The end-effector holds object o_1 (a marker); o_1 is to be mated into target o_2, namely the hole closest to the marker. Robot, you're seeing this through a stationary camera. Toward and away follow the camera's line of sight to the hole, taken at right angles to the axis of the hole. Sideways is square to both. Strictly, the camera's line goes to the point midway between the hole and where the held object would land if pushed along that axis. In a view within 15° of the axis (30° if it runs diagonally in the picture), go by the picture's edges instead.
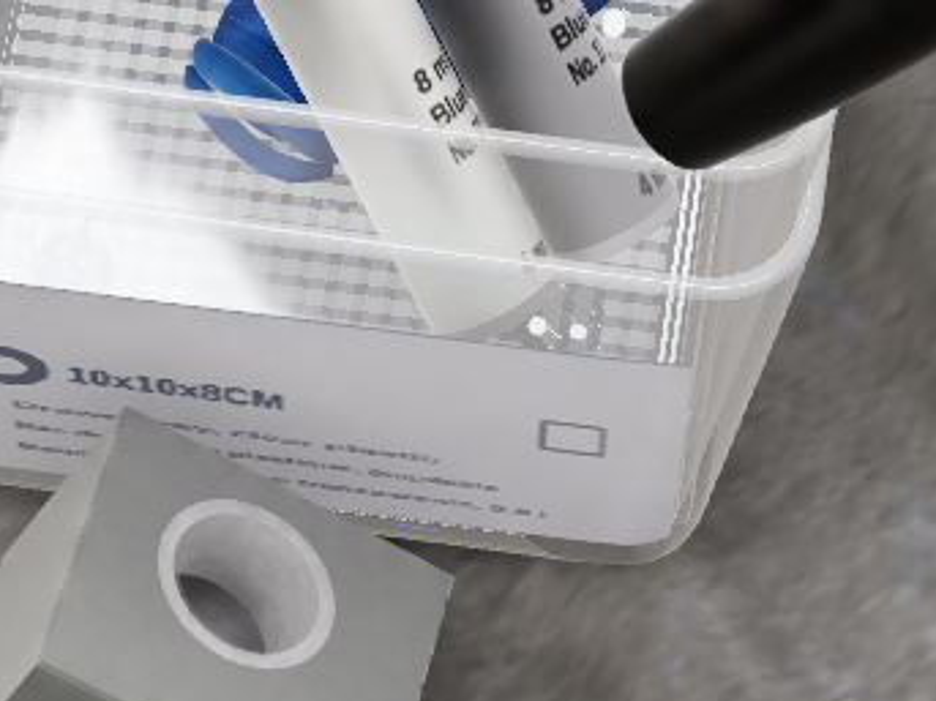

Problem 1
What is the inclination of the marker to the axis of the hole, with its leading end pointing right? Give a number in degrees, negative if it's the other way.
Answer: -16

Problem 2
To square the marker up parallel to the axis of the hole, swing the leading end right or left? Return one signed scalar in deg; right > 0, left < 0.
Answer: 16

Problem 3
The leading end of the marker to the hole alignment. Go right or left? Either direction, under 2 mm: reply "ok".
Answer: ok

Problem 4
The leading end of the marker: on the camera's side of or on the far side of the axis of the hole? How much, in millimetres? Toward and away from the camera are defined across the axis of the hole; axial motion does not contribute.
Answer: far side, 4 mm

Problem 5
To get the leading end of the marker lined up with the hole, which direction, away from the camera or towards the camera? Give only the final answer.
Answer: towards

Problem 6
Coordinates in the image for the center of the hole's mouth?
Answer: (246, 583)

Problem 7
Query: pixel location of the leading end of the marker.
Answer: (664, 110)

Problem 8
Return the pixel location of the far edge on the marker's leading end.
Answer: (689, 76)

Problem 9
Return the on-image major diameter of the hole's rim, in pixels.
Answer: 162 px

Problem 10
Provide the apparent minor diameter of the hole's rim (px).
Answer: 121 px

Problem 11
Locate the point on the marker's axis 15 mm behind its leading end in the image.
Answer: (788, 36)

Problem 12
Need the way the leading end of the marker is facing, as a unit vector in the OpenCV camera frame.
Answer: [-0.69, 0.38, 0.62]

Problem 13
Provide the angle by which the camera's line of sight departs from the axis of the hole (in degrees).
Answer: 41°

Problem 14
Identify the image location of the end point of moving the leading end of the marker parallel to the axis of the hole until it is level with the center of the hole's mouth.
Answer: (268, 565)

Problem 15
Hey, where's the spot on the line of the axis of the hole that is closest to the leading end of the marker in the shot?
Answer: (641, 127)
